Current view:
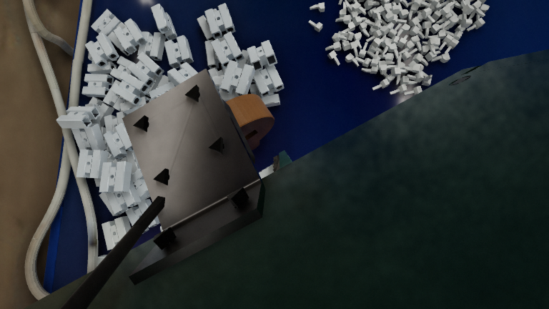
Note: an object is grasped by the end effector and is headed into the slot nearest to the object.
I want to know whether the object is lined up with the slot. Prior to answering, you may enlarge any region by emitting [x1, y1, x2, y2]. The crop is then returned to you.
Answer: [200, 90, 300, 190]
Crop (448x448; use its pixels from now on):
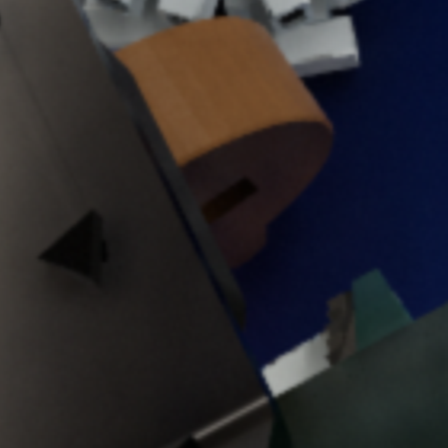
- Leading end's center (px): (292,357)
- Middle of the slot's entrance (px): (189,226)
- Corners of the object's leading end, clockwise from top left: (223,388), (348,316), (360,327), (240,396)
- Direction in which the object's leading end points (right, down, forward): [-0.45, -0.84, 0.31]
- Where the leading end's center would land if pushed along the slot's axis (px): (208,227)
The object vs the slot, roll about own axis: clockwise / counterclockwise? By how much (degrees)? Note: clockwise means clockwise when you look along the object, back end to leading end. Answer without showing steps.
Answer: Counterclockwise, 2°
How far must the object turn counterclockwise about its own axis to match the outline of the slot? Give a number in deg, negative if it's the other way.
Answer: -2
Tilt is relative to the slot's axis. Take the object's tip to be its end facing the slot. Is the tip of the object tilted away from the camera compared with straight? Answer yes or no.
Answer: yes
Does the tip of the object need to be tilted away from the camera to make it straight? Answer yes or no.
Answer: no
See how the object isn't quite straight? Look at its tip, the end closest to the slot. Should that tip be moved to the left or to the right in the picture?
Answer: Left
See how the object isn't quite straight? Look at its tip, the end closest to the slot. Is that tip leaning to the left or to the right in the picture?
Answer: Right
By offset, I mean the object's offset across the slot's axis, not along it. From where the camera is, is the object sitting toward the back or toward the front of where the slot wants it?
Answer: back
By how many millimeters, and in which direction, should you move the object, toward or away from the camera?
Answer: 5 mm toward the camera
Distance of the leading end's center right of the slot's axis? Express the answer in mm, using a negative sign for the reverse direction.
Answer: 2
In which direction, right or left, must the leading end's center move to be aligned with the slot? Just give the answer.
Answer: Left
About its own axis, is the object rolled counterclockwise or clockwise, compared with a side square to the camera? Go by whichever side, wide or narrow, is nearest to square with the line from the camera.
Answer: Counterclockwise
